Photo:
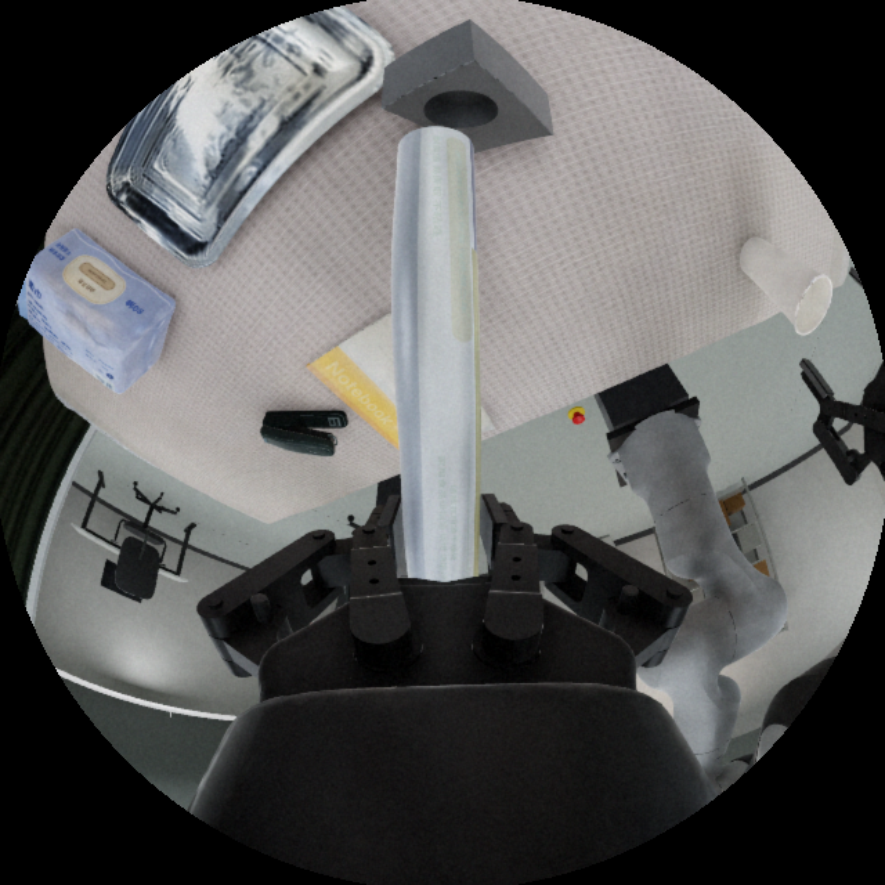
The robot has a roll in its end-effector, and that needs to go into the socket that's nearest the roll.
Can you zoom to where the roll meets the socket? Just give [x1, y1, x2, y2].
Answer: [240, 0, 650, 410]
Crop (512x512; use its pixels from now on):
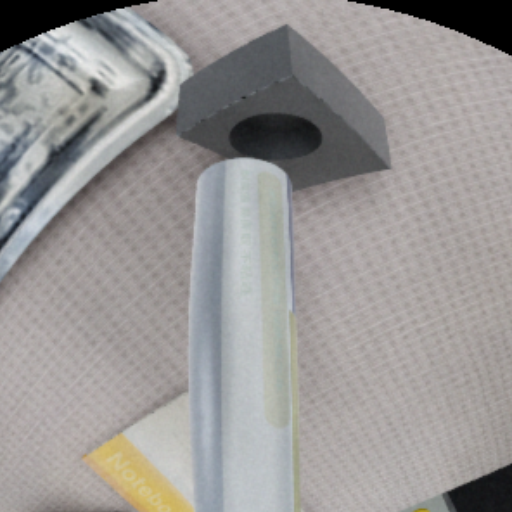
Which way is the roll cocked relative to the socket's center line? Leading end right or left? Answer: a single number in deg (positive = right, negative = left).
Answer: -0.6
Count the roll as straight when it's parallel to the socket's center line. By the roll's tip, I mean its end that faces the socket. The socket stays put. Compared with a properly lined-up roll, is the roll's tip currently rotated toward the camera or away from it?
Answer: The tip is rotated 12.2° away from the camera.
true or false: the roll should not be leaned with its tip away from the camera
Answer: true
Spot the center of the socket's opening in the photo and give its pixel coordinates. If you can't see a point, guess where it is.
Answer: (275, 138)
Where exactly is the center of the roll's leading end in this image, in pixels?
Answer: (243, 184)
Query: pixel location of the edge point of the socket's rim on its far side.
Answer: (274, 160)
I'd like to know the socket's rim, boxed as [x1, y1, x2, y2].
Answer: [228, 113, 322, 160]
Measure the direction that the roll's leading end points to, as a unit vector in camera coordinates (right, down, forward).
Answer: [-0.02, -0.98, -0.19]
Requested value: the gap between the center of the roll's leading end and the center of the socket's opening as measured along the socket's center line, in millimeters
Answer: 28.0 mm
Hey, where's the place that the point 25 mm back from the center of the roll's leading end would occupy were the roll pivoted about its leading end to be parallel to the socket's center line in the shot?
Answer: (244, 232)
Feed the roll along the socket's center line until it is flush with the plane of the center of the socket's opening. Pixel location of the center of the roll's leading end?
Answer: (243, 138)
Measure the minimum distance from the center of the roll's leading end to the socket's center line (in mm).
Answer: 14.0 mm
